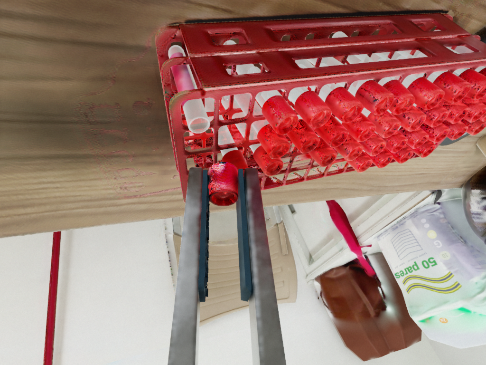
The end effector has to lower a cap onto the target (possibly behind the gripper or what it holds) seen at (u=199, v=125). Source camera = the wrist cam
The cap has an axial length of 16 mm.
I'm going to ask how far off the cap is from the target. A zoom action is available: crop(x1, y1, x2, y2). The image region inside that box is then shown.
crop(130, 100, 270, 240)
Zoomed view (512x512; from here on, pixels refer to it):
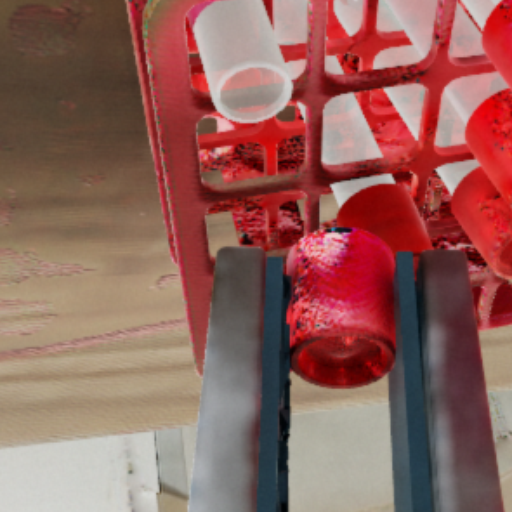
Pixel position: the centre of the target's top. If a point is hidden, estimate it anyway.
(253, 94)
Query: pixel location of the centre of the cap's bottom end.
(340, 261)
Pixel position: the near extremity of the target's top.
(242, 64)
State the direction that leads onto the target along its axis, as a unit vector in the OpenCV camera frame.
[-0.30, -0.79, 0.54]
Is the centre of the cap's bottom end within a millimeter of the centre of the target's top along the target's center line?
No
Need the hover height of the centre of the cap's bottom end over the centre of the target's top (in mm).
24.3 mm
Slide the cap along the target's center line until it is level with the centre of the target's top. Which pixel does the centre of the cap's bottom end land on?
(298, 136)
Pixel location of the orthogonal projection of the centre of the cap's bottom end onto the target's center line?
(294, 224)
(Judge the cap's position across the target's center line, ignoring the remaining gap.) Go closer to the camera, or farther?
Closer.
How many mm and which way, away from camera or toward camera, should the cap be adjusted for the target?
10.5 mm toward the camera.
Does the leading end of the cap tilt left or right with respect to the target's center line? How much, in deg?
Right, 14°
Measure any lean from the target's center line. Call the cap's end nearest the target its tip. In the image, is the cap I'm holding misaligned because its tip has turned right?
Yes
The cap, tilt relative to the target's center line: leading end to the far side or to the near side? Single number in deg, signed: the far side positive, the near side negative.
4
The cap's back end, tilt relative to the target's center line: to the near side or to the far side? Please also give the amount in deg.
Near side, 4°
